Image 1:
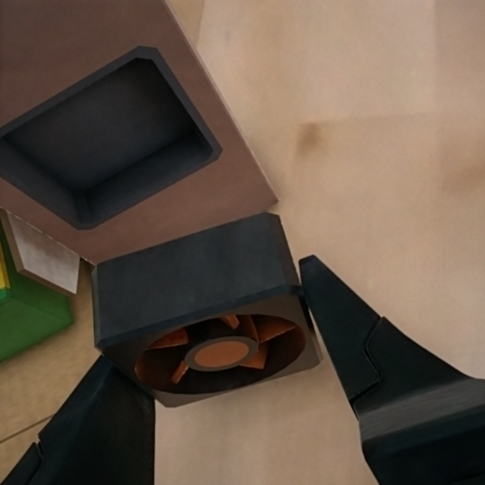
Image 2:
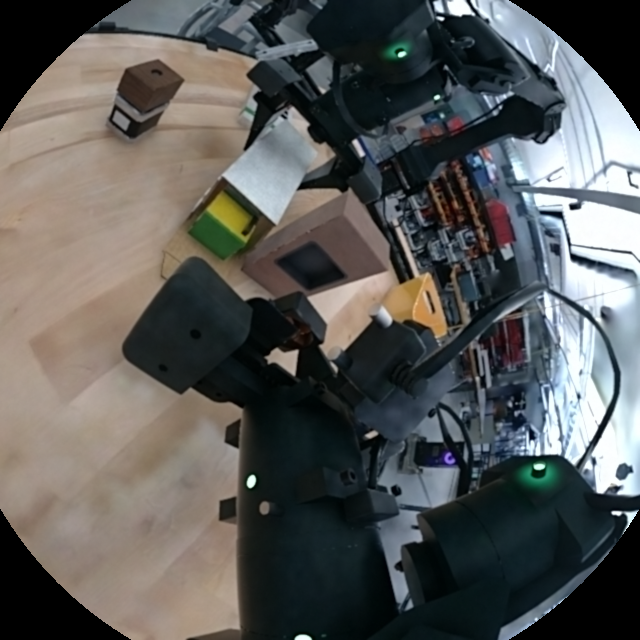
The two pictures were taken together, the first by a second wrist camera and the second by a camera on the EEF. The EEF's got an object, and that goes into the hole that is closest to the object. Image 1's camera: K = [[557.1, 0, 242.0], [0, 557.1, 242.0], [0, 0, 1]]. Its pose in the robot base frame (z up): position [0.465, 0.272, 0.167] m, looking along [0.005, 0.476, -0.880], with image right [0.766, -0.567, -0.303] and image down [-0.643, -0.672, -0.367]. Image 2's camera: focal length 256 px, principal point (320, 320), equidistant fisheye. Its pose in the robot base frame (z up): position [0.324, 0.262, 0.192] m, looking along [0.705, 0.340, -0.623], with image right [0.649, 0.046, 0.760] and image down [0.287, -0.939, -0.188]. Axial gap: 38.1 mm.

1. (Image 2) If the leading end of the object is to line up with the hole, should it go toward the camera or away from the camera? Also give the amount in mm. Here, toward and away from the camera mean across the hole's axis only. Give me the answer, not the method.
Toward, 14.9 mm
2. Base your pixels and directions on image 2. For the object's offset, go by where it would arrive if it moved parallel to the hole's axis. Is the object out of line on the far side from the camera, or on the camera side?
On the far side from the camera, 14.9 mm.
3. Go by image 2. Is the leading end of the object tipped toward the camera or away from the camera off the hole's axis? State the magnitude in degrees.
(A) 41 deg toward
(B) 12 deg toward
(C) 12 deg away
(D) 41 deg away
C
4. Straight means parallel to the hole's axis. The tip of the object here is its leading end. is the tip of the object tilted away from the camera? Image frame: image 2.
yes
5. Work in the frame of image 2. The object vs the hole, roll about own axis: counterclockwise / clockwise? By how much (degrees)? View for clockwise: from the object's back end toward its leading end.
Clockwise, 7 deg
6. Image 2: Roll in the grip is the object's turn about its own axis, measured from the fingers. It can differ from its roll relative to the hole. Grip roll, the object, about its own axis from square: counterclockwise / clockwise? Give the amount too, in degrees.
Clockwise, 10 deg
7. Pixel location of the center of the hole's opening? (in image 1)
(111, 152)
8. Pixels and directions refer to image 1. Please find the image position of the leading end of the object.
(207, 282)
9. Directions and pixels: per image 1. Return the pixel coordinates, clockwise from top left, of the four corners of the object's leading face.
(85, 263), (275, 203), (305, 297), (156, 341)
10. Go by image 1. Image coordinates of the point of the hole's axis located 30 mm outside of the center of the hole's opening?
(146, 249)
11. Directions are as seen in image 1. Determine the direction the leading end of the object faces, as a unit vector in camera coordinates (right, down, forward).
[-0.20, -0.79, 0.58]
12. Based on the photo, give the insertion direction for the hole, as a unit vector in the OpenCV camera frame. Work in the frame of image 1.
[-0.37, -0.80, 0.46]
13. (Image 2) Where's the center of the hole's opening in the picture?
(310, 269)
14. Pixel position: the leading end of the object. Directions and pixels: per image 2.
(294, 314)
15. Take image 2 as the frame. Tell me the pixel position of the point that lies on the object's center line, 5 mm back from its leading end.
(292, 319)
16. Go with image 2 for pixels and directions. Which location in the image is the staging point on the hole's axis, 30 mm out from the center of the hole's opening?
(301, 297)
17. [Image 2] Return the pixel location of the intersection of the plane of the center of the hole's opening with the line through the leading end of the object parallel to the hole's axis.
(304, 278)
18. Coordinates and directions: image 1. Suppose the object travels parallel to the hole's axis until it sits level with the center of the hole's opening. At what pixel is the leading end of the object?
(159, 163)
